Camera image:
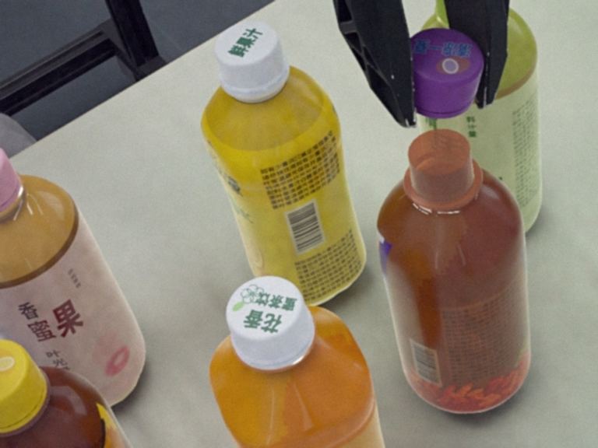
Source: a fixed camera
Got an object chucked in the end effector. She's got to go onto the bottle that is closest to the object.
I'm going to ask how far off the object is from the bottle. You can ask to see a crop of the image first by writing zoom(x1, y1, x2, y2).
zoom(360, 20, 530, 190)
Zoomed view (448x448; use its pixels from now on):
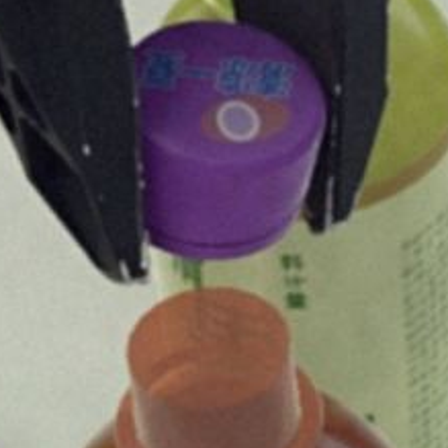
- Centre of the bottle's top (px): (208, 346)
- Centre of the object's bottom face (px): (197, 183)
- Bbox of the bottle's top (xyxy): [126, 286, 290, 408]
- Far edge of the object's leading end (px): (189, 108)
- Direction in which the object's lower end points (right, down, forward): [-0.09, 0.59, 0.80]
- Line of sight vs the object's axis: 45 degrees
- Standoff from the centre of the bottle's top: 0.0296 m
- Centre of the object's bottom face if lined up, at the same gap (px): (190, 201)
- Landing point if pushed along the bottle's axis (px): (214, 329)
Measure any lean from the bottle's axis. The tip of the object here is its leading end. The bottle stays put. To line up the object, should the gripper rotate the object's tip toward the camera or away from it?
Rotate the tip 3° toward the camera.
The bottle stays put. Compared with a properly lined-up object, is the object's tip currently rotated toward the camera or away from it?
The tip is rotated 3° away from the camera.
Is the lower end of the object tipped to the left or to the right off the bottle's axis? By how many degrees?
Left, 15 degrees
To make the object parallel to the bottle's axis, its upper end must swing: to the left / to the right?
Left
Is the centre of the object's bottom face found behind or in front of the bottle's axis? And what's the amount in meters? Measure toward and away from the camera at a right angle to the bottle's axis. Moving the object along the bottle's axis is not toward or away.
Behind, 0.0032 m
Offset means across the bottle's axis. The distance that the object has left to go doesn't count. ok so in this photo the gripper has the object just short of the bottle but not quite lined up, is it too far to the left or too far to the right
too far to the right
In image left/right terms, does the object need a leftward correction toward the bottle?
Yes
